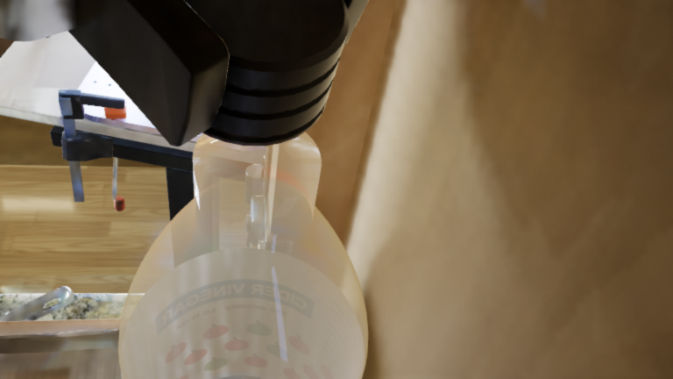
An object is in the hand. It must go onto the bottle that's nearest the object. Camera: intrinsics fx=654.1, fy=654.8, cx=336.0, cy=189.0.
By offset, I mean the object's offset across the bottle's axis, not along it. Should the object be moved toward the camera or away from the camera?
toward the camera
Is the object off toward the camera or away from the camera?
away from the camera
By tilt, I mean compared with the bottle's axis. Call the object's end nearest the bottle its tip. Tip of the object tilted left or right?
Left
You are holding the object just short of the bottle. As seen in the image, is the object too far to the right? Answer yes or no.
No
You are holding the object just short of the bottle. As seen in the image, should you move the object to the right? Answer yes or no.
Yes
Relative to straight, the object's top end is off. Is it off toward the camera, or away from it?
toward
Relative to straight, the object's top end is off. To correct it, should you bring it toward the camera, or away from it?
away
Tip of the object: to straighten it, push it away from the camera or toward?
Toward
